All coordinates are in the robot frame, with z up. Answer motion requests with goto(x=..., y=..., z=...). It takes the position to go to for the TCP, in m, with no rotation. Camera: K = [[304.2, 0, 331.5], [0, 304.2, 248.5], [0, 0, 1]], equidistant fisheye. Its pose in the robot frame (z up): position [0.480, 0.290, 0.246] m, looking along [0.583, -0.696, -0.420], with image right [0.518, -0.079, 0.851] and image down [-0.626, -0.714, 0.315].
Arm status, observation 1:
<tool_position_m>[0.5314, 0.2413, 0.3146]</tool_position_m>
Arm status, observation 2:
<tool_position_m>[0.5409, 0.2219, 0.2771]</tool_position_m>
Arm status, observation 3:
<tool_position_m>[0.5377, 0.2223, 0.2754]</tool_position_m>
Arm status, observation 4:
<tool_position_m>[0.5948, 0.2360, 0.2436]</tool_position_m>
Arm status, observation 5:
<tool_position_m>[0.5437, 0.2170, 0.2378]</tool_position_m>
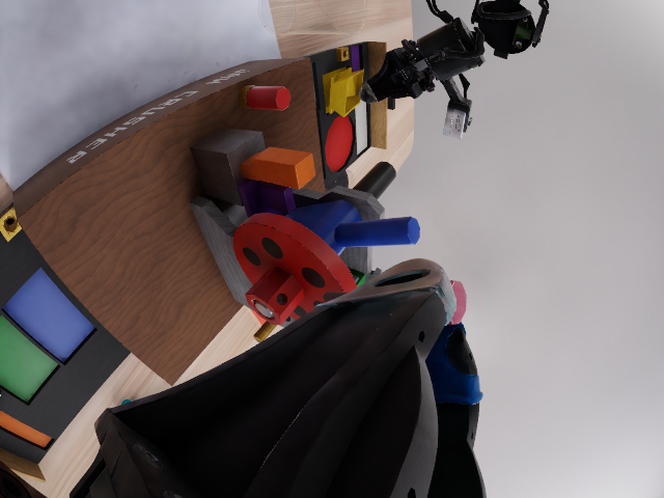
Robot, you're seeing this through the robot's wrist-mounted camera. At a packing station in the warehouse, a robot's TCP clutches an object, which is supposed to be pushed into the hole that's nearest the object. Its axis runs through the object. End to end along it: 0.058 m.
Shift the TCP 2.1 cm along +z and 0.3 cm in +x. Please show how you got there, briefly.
Now at [0.5437, 0.2170, 0.2378]
Move by [0.0030, 0.0000, 0.0210]
x: 0.5437 + 0.0030 = 0.5467
y: 0.2170 + 0.0000 = 0.2170
z: 0.2378 + 0.0210 = 0.2588
Answer: goto(x=0.5467, y=0.2170, z=0.2588)
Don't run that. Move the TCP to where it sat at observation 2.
goto(x=0.5409, y=0.2219, z=0.2771)
